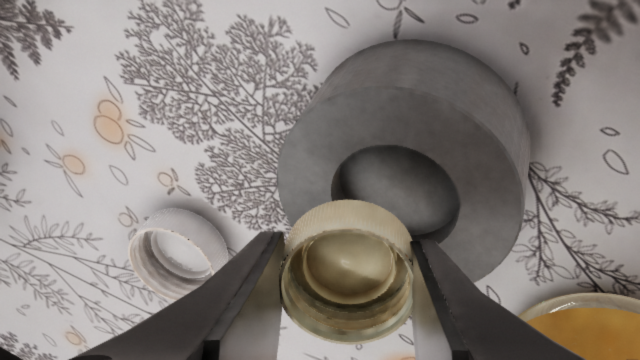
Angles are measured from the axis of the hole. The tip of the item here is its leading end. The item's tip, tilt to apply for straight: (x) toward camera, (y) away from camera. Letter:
x
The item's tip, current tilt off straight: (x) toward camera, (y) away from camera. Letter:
y
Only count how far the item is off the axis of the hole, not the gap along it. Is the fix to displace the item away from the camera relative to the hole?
No
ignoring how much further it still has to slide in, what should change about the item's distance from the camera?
make it closer
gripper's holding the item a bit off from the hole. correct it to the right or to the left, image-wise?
to the right
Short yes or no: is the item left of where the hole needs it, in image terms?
Yes
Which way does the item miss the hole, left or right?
left
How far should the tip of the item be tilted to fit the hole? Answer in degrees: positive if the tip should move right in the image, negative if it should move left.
+11°
